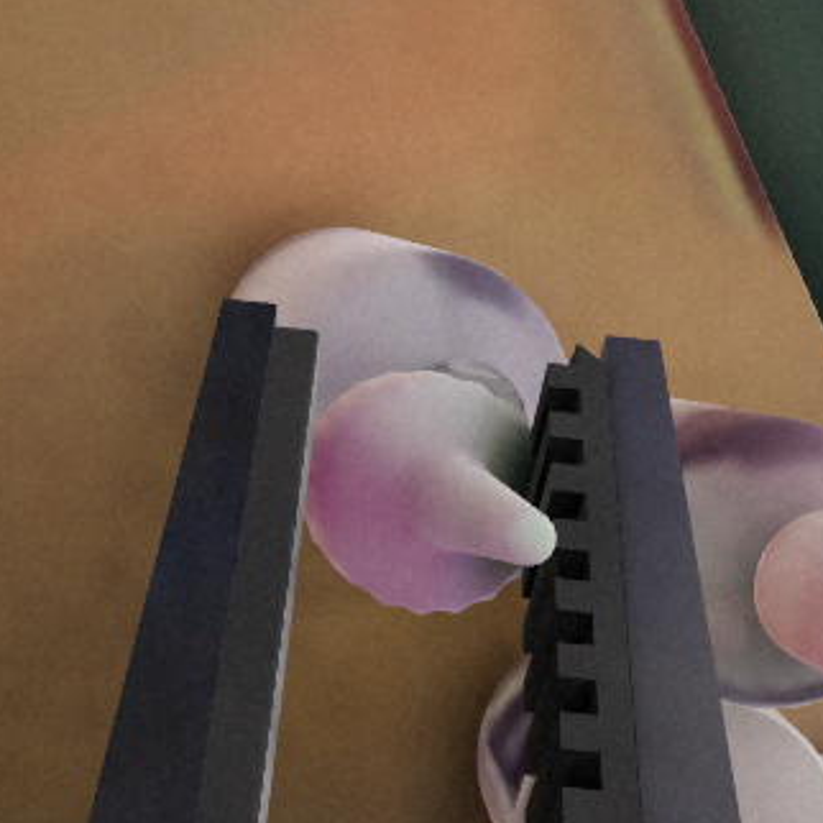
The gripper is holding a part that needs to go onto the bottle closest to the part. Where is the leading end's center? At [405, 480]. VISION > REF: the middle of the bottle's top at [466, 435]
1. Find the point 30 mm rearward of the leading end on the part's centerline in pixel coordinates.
[499, 524]

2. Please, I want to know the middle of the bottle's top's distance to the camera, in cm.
13.3 cm

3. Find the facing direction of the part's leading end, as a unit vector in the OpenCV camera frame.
[-0.13, 0.07, 0.99]

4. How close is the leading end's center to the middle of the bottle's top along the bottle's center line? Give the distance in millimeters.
Unclear when looking along the axis: roughly 21 to 35 mm. A side view would settle it.

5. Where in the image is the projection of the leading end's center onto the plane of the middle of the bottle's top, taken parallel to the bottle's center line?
[363, 418]

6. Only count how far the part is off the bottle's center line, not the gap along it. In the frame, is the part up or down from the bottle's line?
It's up from the line in the frame.

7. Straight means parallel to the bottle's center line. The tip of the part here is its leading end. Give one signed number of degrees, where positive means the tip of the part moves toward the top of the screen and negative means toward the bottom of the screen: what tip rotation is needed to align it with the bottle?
8

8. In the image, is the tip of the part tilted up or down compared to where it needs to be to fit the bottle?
down
